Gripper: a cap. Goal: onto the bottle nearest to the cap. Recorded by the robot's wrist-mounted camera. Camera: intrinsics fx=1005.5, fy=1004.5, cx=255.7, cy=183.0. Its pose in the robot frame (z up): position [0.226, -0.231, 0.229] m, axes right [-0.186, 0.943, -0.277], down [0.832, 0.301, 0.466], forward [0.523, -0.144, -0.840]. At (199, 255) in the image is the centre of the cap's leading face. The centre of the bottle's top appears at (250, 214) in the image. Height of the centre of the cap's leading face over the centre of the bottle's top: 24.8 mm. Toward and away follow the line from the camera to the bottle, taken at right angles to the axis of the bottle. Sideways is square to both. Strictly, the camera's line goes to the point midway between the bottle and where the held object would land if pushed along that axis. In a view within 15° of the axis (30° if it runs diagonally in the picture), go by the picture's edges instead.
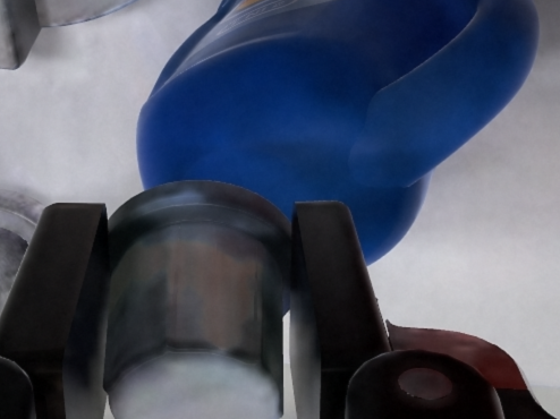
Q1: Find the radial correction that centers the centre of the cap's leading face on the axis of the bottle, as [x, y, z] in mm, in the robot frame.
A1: [8.2, 1.1, 0.0]
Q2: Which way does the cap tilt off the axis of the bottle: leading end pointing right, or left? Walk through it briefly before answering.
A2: Leading end at (199, 255)
20 mm back along its center line: (195, 378)
If it were straight, that would be at (141, 349)
The difference has a component of 61.1 px right
At about 8.88 px/mm, that's 61.1 / 8.88 = 6.9 mm
Its back end leans asin(6.9 / 20) = 20° that way, so its leading end points left
=> Left
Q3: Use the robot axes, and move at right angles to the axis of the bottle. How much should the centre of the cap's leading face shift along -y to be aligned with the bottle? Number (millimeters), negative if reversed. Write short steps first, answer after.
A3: Move right ≈ 3.2 mm, along [0.26, 0.96, 0.00]
Move farther from the camera ≈ 7.6 mm, along [0.96, -0.26, 0.00]
y: 3.2 × 0.96 + 7.6 × -0.26 = 1.1 mm
=> -1.1
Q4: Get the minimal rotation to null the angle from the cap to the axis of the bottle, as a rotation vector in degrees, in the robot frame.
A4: [19, -7, 0]
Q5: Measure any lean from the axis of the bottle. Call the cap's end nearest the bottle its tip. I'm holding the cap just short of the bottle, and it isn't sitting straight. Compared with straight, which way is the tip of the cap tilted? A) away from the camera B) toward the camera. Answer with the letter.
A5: B
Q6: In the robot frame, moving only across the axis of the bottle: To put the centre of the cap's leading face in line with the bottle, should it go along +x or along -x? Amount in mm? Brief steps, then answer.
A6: Move right ≈ 3.2 mm, along [0.26, 0.96, 0.00]
Move farther from the camera ≈ 7.6 mm, along [0.96, -0.26, 0.00]
x: 3.2 × 0.26 + 7.6 × 0.96 = 8.1 mm
=> 8.1 mm +x
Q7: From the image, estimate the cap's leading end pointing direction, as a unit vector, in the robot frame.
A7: [-0.13, -0.32, -0.94]
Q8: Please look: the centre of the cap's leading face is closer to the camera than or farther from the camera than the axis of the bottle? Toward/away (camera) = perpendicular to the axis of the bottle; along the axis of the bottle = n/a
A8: Closer
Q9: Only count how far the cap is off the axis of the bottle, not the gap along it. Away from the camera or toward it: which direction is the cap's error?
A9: Toward the camera.
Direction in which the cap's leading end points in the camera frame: [-0.02, -0.64, 0.77]
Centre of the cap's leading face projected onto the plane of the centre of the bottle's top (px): (253, 168)
